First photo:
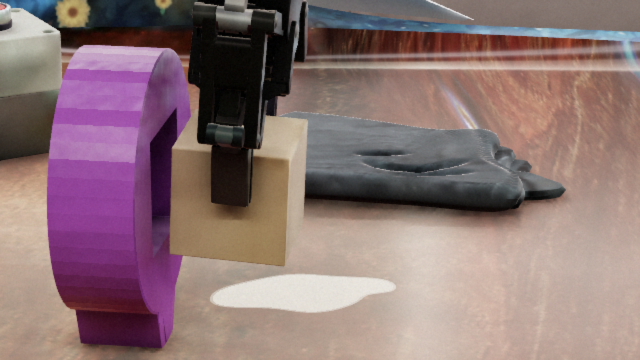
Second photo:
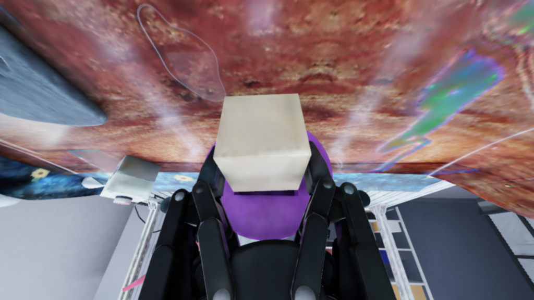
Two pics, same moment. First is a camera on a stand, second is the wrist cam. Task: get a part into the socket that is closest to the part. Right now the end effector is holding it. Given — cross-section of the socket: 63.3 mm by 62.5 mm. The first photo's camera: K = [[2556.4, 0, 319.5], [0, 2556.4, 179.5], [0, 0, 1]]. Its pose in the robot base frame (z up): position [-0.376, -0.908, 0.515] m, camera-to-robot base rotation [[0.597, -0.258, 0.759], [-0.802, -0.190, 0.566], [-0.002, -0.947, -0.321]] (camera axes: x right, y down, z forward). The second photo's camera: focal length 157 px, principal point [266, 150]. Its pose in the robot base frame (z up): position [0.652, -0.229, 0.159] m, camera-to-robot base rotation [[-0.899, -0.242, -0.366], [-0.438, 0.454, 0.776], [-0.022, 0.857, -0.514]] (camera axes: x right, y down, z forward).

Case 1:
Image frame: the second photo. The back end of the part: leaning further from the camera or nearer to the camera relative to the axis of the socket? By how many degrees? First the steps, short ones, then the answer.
If it were straight, the part would be seen about 26° from end-on
It's seen about 30° from end-on
Its back end leans 30 - 26 = 4° further from the camera, so its leading end points nearer to the camera
So: Further, 4°
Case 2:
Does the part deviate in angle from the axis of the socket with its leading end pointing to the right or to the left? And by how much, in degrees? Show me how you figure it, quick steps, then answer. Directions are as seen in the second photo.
Leading end at [265, 163]
50 mm back along its center line: [262, 130]
If it were straight, that would be at [262, 133]
The difference has a component of 0.1 px to the left
At about 1.32 px/mm, that's 0.1 / 1.32 = 0.1 mm
Its back end leans asin(0.1 / 50) = 0° that way
So: 0°
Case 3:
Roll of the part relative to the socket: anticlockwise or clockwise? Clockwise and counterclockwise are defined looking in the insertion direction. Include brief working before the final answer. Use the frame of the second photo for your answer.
Across its leading end, its midline runs from [235, 164] to [294, 162]
Matched to the socket, that would run from [236, 162] to [294, 163]
So it's rolled about 3° anticlockwise
So: Anticlockwise
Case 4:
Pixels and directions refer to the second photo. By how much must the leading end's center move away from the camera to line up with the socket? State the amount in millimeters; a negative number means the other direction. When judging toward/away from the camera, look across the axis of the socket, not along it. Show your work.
The second photo: leading end at [265, 163], socket at [266, 166]
The first photo: leading end at [182, 180], socket at [164, 181]
Let g be the gap along the axis, d the offset away from the second photo's camera, and s the offset to the right in the second photo
s ≈ -1.3 mm
In the second photo it looks 3.3 mm out along the axis: 0.42 g + 0.91 d + 0.01 s = 3.3
In the first photo it looks 8.9 mm out along the axis: 0.98 g + 0.09 d - 0.19 s = 8.9
Solving: g = 8.9 mm, d = -0.5 mm
So: 0.5
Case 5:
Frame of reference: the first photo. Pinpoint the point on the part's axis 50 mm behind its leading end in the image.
[276, 190]
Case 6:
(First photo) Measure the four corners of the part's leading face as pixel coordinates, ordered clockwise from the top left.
[195, 107], [192, 211], [168, 254], [171, 147]
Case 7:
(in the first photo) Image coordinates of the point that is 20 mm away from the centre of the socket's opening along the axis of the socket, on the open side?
[202, 183]
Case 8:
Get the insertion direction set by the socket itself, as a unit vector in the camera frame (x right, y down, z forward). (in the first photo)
[-0.99, -0.05, 0.15]
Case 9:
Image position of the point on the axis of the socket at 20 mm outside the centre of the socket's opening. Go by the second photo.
[265, 157]
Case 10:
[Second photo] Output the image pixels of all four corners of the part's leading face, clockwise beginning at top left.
[238, 141], [291, 139], [298, 190], [233, 192]
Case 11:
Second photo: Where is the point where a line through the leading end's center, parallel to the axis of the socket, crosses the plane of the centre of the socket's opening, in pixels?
[265, 166]
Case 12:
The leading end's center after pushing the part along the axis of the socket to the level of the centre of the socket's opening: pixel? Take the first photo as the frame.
[165, 179]
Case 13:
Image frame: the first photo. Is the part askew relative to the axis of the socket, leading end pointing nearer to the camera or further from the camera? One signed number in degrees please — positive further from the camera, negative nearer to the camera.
-1
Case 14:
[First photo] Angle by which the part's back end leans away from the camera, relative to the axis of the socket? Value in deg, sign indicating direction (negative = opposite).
1
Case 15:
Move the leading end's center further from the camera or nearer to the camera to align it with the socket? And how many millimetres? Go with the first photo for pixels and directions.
Nearer, 0.9 mm
